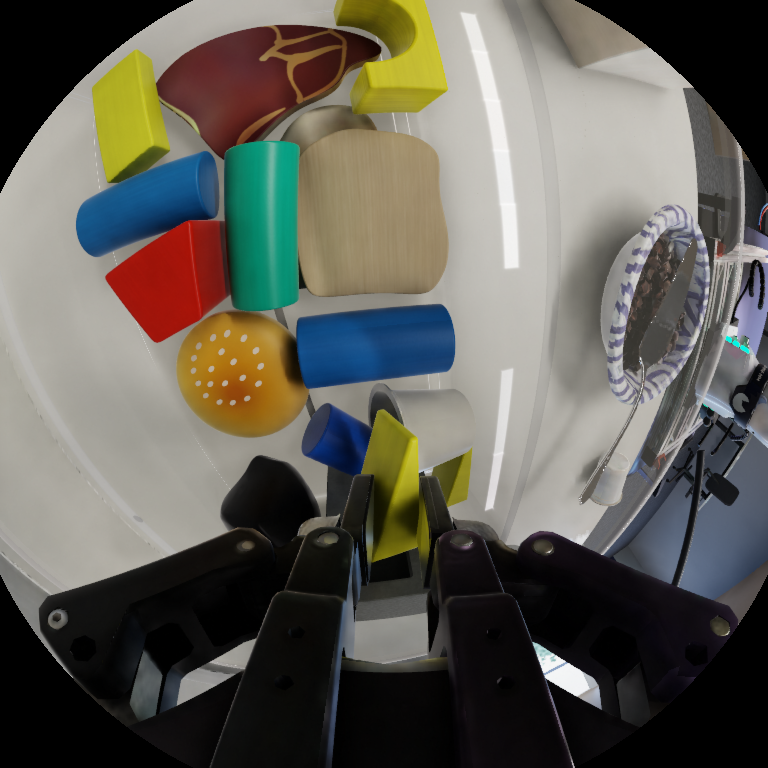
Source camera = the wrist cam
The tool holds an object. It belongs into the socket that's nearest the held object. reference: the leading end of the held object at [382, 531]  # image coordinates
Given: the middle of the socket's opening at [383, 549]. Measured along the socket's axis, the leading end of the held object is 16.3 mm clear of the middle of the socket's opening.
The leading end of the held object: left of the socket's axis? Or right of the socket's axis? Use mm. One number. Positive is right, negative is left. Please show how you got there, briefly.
Leading end at [382, 531], socket at [383, 549]
Gap along the axis ≈ 16.3 mm
Pushed straight in, it lands at [385, 548]
Its miss has a component of 1.5 px right
Scale that way ≈ 2.25 px/mm
Offset = 1.5 / 2.25 = 0.7 mm
Final answer: +0.7

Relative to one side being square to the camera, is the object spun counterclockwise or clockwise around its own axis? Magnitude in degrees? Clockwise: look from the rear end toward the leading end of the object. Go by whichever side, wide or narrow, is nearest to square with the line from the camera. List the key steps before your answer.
Across its leading end, its midline runs from [358, 538] to [404, 524]
Square to the camera, that would run from [357, 534] to [406, 528]
So it's rolled about 15° counterclockwise
Final answer: counterclockwise, 15 degrees

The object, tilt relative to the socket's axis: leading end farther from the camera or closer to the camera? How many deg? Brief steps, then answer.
Leading end at [382, 531]
30 mm back along its center line: [374, 470]
If it were straight, that would be at [374, 487]
The difference has a component of 18.2 px farther from the camera
At about 2.19 px/mm, that's 18.2 / 2.19 = 8.3 mm
Its rear end leans asin(8.3 / 30) = 16° that way, so its leading end points closer to the camera
Final answer: closer, 16 degrees

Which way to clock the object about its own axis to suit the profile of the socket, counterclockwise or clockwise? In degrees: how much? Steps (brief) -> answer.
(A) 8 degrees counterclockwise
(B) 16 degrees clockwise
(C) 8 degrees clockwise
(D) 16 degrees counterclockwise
Across its leading end, its midline runs from [358, 538] to [404, 524]
Matched to the socket, that would run from [357, 534] to [406, 528]
So it's rolled about 16° counterclockwise
Final answer: B

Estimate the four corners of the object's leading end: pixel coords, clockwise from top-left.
[349, 516], [391, 504], [420, 547], [370, 564]

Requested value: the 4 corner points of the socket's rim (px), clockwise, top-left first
[358, 524], [402, 518], [413, 576], [362, 583]

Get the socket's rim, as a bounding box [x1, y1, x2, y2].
[358, 518, 413, 583]

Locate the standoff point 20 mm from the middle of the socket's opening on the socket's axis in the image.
[379, 527]

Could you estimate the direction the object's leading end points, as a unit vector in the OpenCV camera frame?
[0.09, 0.96, 0.26]

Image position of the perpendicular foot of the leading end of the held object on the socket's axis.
[380, 532]

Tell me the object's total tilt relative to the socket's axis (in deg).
16 degrees
